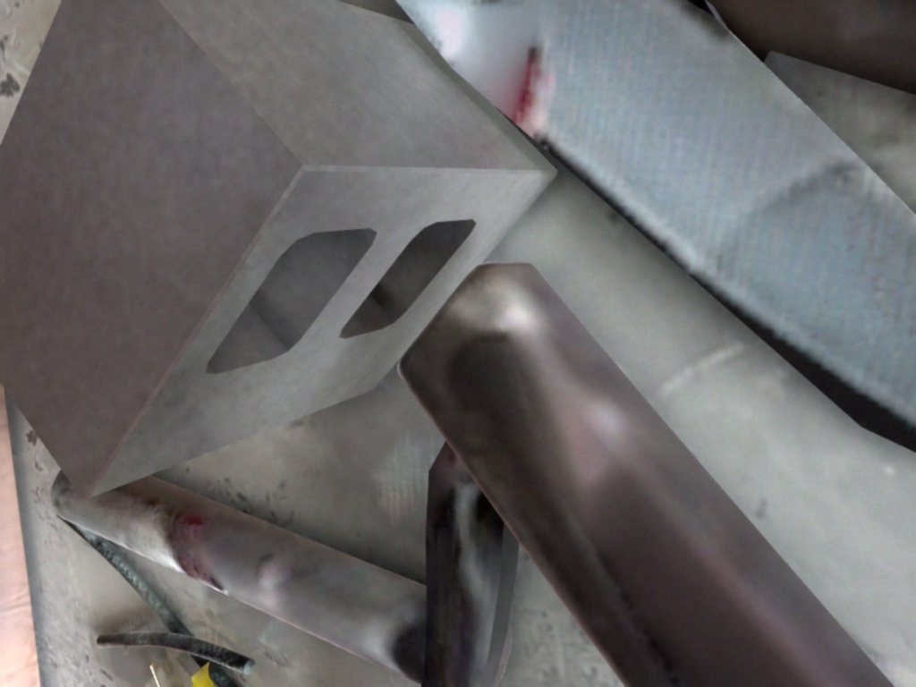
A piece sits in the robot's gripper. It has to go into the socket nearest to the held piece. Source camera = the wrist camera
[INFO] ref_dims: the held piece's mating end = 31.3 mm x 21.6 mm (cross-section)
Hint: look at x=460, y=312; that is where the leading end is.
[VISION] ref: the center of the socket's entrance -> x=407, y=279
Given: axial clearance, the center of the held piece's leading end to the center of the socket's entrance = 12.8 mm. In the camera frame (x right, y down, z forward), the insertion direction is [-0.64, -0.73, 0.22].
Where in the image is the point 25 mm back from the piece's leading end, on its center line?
x=540, y=410
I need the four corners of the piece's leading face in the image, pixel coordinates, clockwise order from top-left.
x=475, y=256, x=534, y=257, x=448, y=358, x=385, y=368
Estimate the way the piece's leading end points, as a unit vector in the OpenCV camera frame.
[-0.59, -0.74, 0.34]
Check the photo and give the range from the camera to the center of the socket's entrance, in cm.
16.4 cm
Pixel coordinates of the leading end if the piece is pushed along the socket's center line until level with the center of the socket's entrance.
x=418, y=265
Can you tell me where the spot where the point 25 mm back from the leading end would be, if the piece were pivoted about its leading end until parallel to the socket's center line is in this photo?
x=546, y=408
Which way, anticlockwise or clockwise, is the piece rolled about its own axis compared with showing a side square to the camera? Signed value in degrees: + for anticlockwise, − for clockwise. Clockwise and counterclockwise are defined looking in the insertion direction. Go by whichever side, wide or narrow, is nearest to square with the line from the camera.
+28
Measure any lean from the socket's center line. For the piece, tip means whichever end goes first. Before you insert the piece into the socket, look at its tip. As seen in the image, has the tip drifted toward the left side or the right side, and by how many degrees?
The right side, 2 degrees
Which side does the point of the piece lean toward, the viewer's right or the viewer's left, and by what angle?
The viewer's right, 2°
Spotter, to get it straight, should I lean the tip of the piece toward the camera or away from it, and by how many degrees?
Toward the camera, 7°
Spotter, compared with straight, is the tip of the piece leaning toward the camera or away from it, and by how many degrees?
Away from the camera, 7°
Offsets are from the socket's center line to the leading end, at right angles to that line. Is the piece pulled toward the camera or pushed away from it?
pulled
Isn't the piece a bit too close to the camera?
Yes
